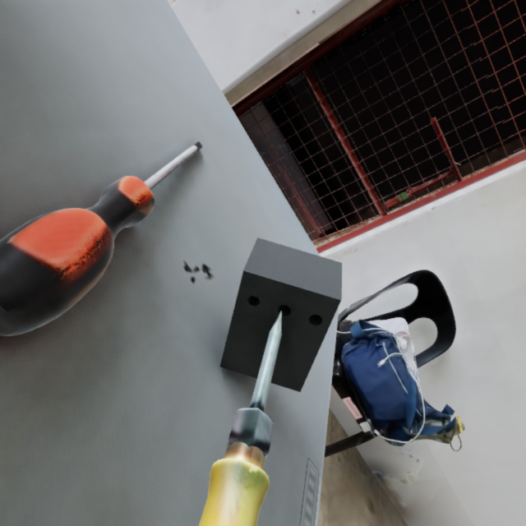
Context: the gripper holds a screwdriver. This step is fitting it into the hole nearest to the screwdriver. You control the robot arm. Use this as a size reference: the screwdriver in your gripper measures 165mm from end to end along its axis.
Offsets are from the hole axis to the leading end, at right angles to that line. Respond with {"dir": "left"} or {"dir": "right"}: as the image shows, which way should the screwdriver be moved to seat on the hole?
{"dir": "right"}

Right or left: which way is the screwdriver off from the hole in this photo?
It's off to the left.

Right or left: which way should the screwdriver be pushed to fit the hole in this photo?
It should be pushed to the right.

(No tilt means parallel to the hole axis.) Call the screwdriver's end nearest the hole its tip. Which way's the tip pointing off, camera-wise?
Toward the camera.
